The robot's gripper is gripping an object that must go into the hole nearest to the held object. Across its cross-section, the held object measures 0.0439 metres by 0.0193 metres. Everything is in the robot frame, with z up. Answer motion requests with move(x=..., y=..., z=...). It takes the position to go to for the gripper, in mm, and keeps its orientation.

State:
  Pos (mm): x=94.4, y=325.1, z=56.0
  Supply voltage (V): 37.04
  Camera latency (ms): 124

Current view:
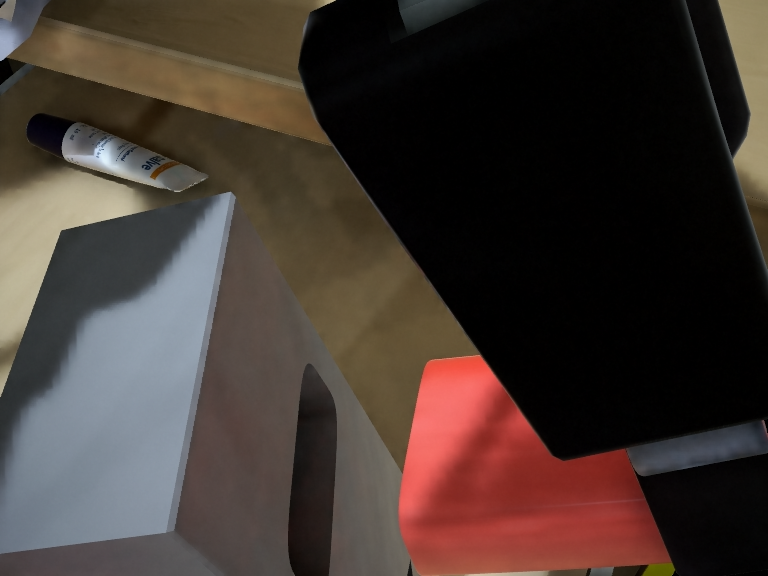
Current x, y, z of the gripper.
x=94.4, y=325.1, z=56.0
